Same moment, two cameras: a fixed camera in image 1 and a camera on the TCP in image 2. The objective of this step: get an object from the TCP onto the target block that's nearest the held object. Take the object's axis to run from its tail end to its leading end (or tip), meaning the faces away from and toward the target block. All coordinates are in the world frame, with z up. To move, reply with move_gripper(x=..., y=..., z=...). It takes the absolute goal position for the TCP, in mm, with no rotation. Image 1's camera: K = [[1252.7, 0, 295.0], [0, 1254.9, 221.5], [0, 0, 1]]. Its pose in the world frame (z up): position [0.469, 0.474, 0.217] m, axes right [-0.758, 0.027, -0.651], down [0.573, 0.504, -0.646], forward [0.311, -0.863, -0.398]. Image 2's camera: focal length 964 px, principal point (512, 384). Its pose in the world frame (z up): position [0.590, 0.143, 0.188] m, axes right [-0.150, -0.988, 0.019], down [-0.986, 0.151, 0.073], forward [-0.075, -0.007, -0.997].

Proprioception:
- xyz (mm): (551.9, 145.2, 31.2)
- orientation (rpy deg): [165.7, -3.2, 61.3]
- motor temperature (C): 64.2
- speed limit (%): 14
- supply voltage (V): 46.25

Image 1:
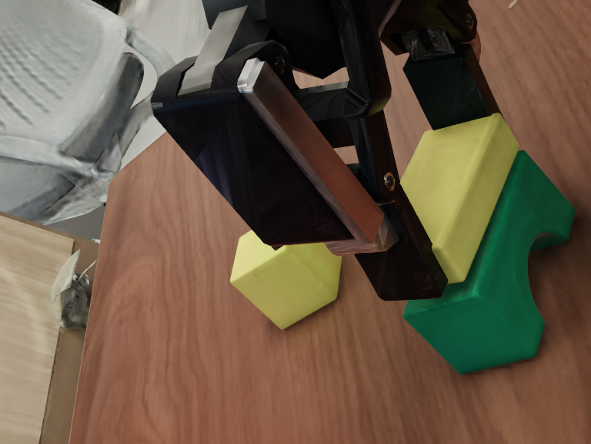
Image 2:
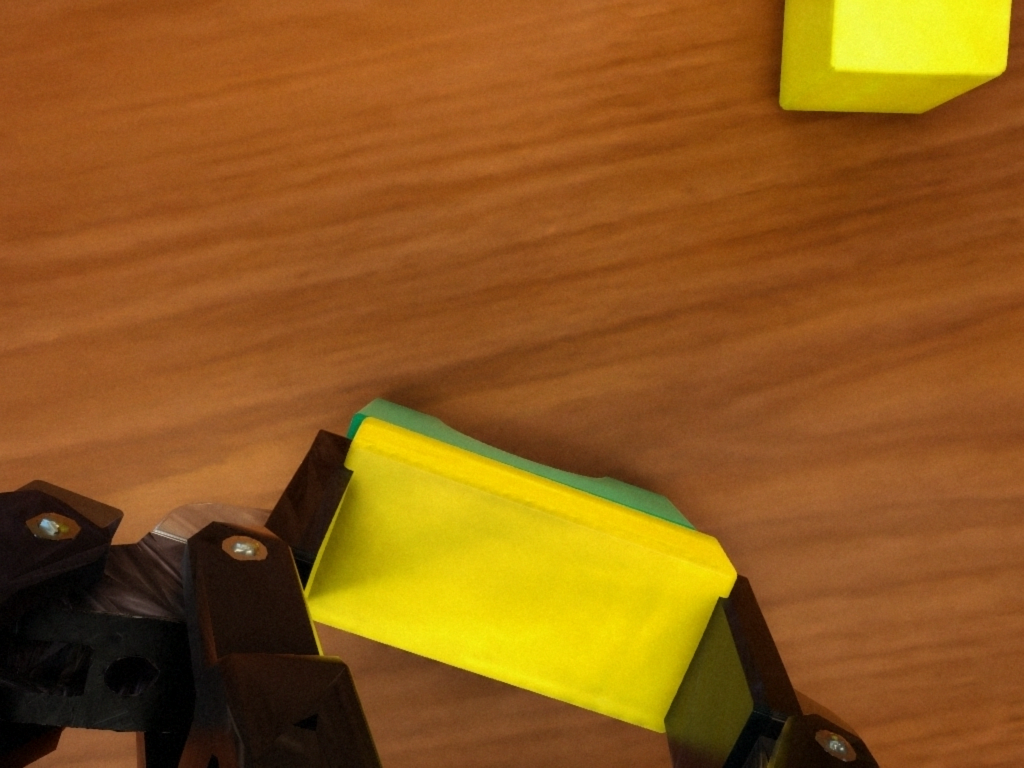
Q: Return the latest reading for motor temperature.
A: 64.2 C
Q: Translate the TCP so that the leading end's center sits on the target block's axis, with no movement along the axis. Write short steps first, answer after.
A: Now at (551.9, 145.2, 31.2)
Move by (-0.2, 2.4, 0.0)
x: 551.9 - 0.2 = 551.7
y: 145.2 + 2.4 = 147.6
z: 31.2 + 0.0 = 31.2
Answer: move_gripper(x=551.7, y=147.6, z=31.2)
